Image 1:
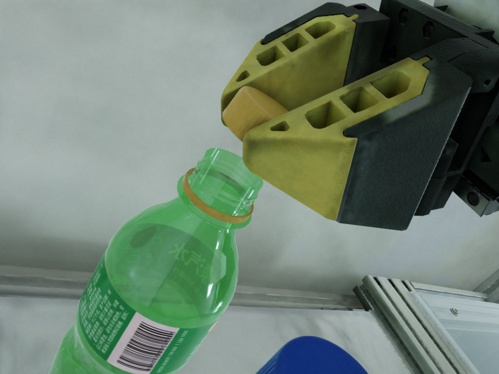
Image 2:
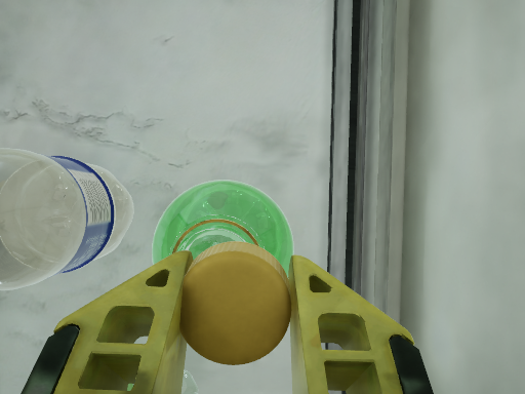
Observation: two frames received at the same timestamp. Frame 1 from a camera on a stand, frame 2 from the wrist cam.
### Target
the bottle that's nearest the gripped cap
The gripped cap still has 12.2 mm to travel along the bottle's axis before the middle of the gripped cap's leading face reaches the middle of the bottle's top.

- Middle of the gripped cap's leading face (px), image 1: (254, 136)
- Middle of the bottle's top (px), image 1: (234, 168)
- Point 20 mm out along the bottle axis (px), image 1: (261, 124)
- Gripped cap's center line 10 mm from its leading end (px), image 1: (270, 115)
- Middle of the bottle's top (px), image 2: (214, 270)
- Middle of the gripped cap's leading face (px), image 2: (235, 295)
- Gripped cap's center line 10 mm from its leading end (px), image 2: (233, 306)
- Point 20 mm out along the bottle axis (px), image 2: (209, 282)
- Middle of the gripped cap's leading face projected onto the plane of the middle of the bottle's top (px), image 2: (236, 287)
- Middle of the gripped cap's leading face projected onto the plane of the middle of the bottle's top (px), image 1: (239, 160)
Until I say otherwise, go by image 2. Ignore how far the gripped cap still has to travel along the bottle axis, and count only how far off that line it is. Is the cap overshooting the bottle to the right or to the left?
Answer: right
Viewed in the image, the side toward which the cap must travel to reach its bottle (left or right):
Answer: Left
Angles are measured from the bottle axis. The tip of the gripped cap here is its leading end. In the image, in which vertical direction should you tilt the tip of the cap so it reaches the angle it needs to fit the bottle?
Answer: Down
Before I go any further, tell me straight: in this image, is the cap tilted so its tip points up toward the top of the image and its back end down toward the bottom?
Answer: Yes
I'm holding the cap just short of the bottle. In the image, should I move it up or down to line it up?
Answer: up
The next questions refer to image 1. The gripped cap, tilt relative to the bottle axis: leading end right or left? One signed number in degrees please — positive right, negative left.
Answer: -6
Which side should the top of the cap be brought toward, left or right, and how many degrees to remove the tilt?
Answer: Left, 6°
